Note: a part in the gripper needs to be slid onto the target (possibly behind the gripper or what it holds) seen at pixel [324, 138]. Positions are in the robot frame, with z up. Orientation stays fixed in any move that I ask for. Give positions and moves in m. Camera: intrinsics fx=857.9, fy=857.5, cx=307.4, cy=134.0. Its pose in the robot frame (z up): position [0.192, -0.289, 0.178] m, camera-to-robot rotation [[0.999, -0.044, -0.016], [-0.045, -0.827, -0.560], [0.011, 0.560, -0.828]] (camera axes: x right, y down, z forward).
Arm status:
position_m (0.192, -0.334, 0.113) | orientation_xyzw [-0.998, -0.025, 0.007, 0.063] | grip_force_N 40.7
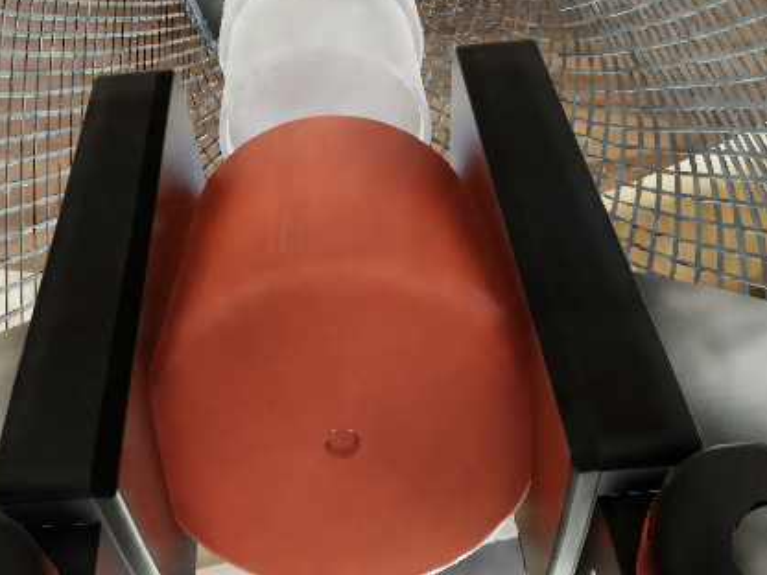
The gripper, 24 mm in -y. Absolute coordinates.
(0.192, -0.358, 0.113)
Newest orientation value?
[-0.998, -0.025, 0.007, 0.063]
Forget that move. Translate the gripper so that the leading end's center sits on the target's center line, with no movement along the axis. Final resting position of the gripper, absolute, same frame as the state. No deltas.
(0.192, -0.333, 0.113)
